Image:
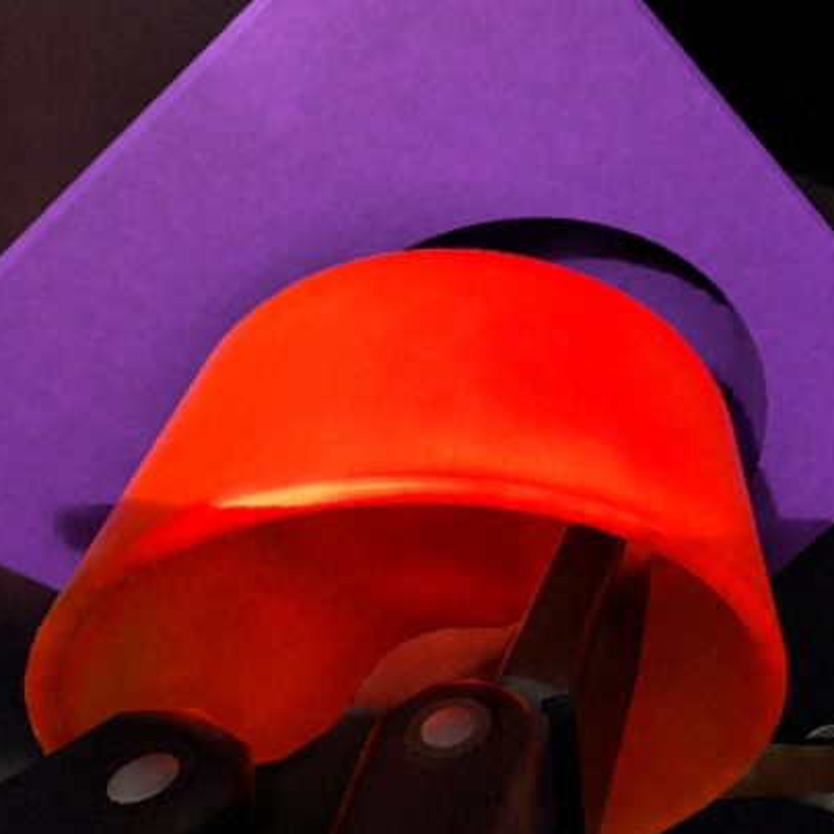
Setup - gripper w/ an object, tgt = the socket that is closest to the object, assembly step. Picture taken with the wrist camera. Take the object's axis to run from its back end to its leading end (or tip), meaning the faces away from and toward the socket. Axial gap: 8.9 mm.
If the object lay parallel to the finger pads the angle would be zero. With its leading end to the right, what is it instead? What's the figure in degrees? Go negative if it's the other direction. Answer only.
-11
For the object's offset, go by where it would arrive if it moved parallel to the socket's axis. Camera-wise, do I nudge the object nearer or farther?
farther
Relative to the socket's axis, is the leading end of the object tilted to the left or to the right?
right
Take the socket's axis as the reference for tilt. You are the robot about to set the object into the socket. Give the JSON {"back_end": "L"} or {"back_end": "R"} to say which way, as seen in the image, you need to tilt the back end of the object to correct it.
{"back_end": "R"}
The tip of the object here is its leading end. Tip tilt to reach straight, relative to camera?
10° away from the camera.
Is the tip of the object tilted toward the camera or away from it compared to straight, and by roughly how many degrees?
Toward the camera, 10°
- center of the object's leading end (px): (481, 456)
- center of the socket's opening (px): (542, 445)
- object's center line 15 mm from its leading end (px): (467, 558)
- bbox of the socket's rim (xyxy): [275, 217, 766, 626]
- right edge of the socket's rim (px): (767, 409)
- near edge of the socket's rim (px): (512, 218)
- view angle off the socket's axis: 32°
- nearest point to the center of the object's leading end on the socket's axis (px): (550, 484)
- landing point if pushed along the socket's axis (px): (478, 417)
